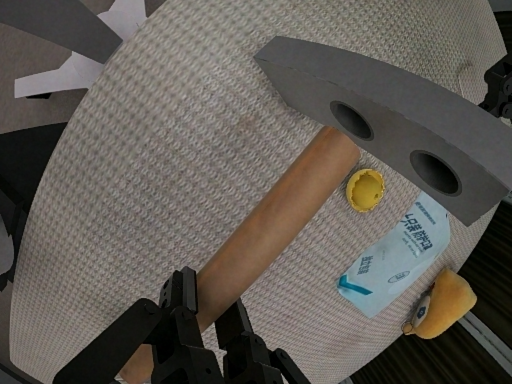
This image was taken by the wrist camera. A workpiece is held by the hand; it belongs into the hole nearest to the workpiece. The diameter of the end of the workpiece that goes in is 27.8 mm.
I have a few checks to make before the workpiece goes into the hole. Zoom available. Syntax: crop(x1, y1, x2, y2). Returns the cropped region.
crop(220, 20, 490, 290)
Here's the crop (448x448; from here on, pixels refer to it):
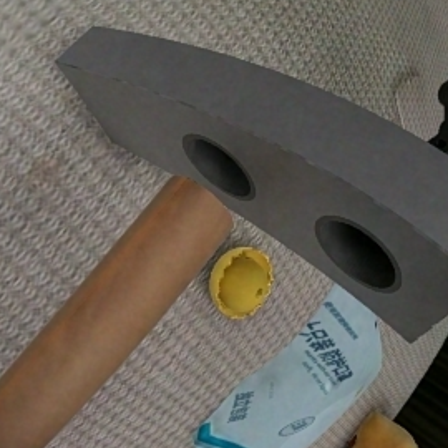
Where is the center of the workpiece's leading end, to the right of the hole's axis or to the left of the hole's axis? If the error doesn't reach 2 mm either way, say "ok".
right
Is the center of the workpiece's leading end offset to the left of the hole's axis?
no
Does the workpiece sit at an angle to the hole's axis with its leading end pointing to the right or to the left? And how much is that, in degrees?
left, 1.8°
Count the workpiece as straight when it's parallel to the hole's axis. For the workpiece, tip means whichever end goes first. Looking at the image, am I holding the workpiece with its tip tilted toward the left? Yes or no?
Yes
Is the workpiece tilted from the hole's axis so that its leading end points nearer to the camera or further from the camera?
further
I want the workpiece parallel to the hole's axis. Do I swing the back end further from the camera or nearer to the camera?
further
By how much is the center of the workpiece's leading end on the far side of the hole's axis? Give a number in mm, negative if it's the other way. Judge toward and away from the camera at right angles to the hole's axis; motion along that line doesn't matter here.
-1.8
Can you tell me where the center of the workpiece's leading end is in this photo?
[201, 203]
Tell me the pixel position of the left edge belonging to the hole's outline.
[187, 142]
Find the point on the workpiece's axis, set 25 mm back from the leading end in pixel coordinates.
[157, 258]
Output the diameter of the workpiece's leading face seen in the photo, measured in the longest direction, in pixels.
81 px
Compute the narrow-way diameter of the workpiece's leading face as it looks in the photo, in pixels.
26 px
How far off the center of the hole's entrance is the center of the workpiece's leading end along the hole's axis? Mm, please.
14.9 mm
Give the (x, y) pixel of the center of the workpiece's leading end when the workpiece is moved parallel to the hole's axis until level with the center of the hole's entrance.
[226, 173]
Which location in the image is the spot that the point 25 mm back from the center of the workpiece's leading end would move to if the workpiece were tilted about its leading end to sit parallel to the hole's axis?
[155, 256]
